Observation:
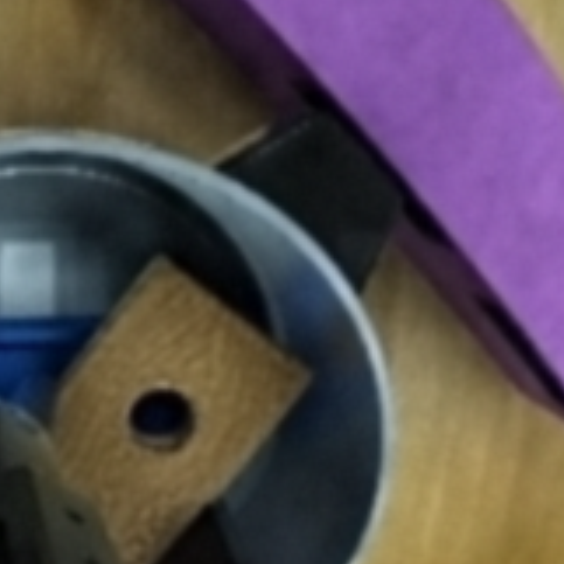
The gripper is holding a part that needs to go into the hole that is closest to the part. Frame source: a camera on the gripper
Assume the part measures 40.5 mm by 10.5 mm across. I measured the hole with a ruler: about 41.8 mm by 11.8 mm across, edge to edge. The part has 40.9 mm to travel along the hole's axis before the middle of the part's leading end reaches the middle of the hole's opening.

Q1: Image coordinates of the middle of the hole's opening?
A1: (374, 166)
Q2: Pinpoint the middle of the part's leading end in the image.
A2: (237, 313)
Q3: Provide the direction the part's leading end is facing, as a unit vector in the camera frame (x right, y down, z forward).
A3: [0.61, -0.79, 0.06]
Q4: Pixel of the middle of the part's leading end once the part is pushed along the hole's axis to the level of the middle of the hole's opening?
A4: (372, 171)
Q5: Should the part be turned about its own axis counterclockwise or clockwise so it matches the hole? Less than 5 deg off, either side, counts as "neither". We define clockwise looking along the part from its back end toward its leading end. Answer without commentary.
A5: clockwise
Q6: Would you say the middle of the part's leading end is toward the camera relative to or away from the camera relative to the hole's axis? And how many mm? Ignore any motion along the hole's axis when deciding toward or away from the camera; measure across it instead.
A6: Unclear from this view: somewhere between 0 mm and 13 mm away. A closer look or another angle would help.
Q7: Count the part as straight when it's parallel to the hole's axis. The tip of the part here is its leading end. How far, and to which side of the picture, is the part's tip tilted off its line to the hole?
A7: 6.7° to the left
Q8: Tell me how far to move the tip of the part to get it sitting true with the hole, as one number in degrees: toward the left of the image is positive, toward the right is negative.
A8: -6.7°
